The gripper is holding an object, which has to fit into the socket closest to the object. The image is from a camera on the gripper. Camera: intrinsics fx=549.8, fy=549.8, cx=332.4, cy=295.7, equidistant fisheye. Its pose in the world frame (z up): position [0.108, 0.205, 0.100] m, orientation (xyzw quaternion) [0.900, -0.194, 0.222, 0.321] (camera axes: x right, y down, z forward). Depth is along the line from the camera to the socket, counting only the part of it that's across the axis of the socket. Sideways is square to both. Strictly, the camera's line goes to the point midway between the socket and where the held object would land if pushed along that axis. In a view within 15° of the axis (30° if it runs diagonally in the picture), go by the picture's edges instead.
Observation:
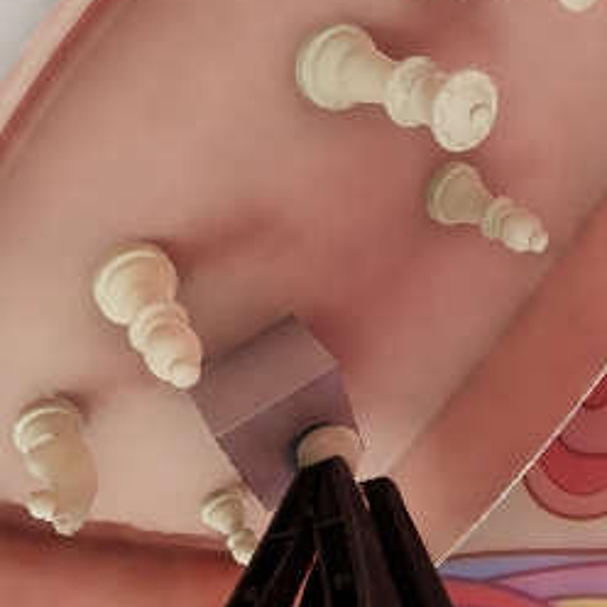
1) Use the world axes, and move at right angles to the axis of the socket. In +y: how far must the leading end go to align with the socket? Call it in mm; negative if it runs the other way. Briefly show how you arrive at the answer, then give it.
Move right ≈ -3.0 mm, along [0.99, 0.13, 0.00]
Move away from the camera ≈ 3.7 mm, along [0.13, -0.99, 0.00]
y: -3.0 × 0.13 + 3.7 × -0.99 = -4.1 mm
Answer: -4.1
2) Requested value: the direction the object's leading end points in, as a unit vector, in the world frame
[0.28, -0.18, -0.94]
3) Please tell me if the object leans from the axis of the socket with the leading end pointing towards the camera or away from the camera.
Away
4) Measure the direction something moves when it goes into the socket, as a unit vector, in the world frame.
[0.00, 0.00, -1.00]
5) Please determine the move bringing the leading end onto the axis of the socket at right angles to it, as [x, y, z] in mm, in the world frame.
[-2.5, -4.1, 0.0]
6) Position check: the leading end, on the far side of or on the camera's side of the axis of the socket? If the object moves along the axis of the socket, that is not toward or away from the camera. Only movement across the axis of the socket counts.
Camera's side
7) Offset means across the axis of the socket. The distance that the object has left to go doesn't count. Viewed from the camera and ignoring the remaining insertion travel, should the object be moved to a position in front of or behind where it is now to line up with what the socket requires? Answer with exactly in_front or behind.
behind
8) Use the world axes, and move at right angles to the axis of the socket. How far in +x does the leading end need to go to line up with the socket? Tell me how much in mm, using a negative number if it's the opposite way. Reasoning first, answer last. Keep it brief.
Move right ≈ -3.0 mm, along [0.99, 0.13, 0.00]
Move away from the camera ≈ 3.7 mm, along [0.13, -0.99, 0.00]
x: -3.0 × 0.99 + 3.7 × 0.13 = -2.5 mm
Answer: -2.5
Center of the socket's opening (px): (312, 447)
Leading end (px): (328, 448)
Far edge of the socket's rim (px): (323, 461)
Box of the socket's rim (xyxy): [282, 422, 341, 472]
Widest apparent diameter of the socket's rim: 68 px
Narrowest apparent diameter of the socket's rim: 37 px
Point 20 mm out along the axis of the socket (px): (356, 505)
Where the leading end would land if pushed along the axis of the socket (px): (317, 433)
